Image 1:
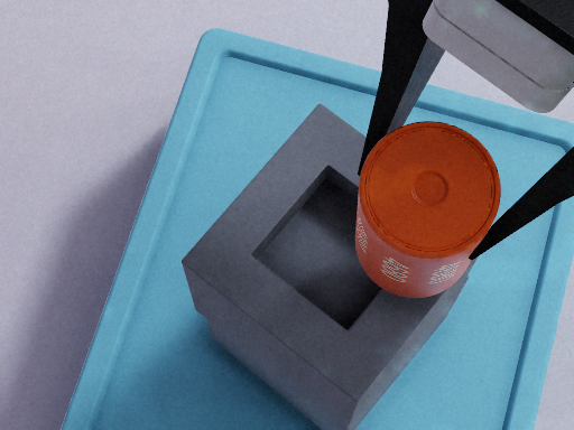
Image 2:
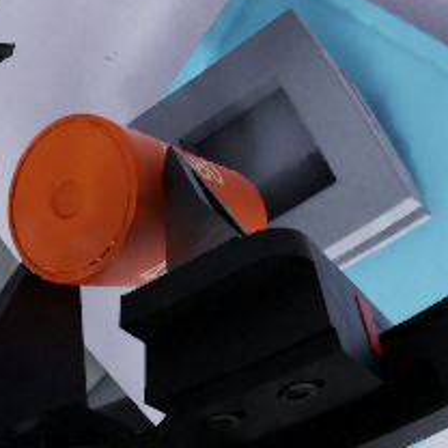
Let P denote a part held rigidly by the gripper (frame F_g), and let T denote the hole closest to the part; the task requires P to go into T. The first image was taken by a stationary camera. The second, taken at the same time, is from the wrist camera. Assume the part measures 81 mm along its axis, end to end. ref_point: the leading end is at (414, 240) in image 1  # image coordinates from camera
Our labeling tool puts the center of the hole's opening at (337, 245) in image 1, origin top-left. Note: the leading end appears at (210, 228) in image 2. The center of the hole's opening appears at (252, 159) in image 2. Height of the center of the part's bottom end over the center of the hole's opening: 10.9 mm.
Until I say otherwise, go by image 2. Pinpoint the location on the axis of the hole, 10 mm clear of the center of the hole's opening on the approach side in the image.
(243, 156)
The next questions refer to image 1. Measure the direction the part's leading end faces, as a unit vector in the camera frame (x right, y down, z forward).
[0.04, 0.23, 0.97]
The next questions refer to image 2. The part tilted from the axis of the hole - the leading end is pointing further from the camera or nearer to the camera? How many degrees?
4 deg nearer
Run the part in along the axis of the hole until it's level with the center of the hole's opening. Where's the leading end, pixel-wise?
(222, 228)
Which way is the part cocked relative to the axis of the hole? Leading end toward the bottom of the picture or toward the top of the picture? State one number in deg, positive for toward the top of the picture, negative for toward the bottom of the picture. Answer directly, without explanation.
-4
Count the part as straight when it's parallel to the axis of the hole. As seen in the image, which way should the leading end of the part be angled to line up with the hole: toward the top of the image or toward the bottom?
top
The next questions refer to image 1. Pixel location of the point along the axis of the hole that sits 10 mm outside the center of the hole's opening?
(338, 238)
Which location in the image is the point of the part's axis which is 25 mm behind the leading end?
(418, 226)
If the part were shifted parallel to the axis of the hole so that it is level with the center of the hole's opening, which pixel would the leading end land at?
(411, 248)
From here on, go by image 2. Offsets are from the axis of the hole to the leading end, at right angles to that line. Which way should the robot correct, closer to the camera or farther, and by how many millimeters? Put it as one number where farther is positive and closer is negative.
-7 mm
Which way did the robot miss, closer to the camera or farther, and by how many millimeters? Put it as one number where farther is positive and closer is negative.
+7 mm
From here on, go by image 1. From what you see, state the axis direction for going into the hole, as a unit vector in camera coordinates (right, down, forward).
[0.00, 0.32, 0.95]
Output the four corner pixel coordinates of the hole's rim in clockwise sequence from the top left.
(327, 163), (424, 236), (347, 331), (249, 254)
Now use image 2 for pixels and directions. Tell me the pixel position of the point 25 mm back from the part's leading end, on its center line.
(176, 221)
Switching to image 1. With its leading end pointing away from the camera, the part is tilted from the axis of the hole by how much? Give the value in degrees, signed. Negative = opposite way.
6
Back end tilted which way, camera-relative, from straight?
Toward the camera.
